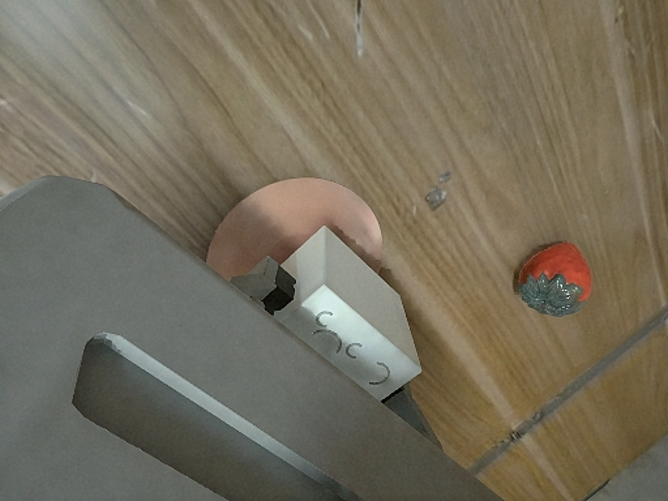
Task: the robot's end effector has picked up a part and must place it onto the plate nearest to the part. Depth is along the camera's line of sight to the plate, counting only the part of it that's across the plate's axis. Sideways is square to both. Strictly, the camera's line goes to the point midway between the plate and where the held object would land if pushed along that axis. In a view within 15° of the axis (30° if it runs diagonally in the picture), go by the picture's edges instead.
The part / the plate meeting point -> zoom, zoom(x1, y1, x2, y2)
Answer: zoom(230, 140, 470, 380)
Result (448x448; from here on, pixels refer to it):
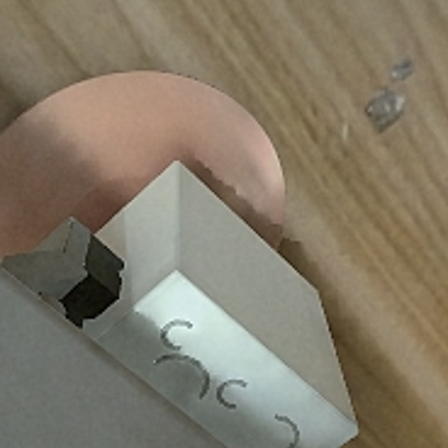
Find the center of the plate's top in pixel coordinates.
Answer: (141, 251)
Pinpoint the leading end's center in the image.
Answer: (176, 290)
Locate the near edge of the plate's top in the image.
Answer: (94, 174)
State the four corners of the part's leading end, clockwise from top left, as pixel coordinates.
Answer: (33, 289), (177, 157), (318, 290), (175, 403)
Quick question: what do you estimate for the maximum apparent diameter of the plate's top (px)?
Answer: 201 px
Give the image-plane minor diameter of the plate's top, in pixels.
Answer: 165 px
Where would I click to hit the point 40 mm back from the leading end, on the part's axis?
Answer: (175, 389)
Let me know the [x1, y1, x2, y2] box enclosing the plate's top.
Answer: [41, 158, 233, 335]
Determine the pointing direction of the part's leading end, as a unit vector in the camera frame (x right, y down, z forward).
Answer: [-0.02, -0.43, 0.90]
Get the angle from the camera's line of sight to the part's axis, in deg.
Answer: 32 degrees
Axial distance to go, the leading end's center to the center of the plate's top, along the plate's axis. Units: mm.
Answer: 23.0 mm
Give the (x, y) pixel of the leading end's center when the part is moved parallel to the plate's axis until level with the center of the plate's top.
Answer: (151, 248)
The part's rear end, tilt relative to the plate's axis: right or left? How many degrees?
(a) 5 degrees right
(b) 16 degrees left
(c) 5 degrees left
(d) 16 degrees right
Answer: b
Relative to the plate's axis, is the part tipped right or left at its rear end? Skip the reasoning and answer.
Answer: Left
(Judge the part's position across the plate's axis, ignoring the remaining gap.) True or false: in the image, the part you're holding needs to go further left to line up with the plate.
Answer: True
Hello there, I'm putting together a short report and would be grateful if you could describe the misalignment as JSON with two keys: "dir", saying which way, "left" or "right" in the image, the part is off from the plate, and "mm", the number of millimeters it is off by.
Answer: {"dir": "right", "mm": 2.8}
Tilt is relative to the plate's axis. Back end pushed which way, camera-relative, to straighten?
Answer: Away from the camera.
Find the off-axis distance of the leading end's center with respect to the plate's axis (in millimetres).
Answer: 2.9 mm
